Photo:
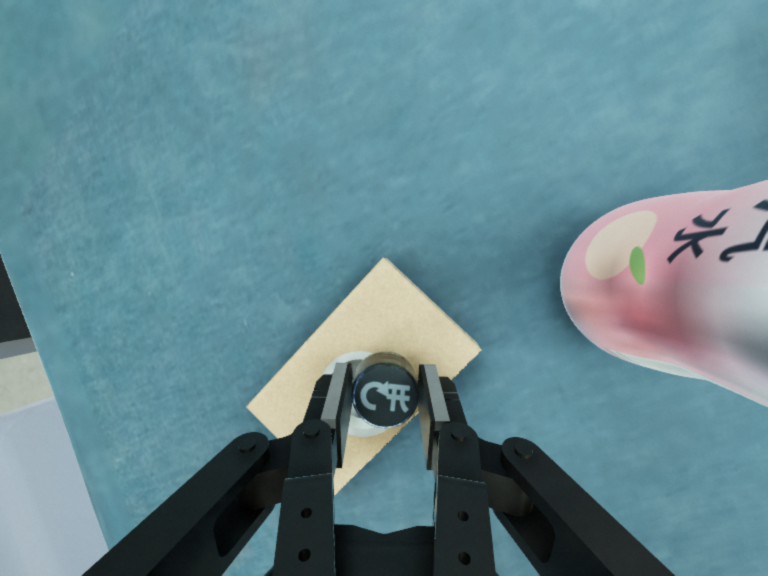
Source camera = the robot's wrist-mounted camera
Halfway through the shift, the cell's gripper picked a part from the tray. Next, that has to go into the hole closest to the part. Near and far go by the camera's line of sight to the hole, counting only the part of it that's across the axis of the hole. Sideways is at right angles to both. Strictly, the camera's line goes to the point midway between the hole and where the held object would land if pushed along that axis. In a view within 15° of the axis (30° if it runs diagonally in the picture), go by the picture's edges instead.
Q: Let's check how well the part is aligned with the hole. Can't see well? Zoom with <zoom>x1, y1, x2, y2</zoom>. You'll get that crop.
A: <zoom>280, 290, 500, 510</zoom>
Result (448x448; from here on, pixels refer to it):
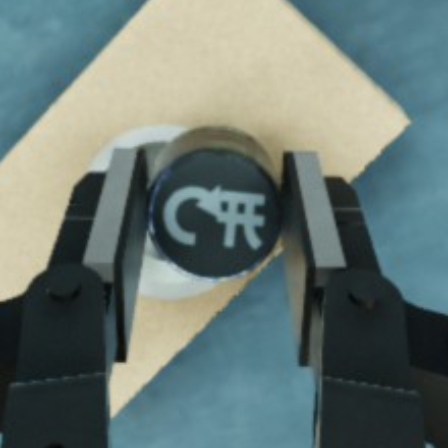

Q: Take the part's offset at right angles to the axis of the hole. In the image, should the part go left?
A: Yes

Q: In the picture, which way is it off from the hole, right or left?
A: right

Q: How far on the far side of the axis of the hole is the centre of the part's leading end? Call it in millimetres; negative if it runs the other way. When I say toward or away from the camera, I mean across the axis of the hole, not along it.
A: -12.2

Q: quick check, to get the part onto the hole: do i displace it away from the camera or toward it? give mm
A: away from the camera, 12.2 mm

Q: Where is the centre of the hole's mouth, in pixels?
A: (164, 212)

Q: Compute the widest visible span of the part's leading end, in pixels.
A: 130 px

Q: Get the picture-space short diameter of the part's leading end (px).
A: 126 px

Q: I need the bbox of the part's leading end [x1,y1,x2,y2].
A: [150, 123, 280, 250]

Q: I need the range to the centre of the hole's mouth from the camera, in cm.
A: 17.8 cm

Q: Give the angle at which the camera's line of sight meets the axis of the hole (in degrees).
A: 23°

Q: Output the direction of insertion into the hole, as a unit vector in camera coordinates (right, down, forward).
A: [0.13, -0.06, 0.99]

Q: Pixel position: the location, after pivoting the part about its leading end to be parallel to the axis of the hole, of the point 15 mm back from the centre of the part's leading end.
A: (206, 210)

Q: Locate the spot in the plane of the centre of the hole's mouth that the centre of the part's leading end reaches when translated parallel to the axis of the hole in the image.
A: (216, 183)

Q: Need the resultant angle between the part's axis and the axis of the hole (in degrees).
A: 6°

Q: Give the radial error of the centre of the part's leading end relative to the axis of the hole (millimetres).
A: 14.9 mm
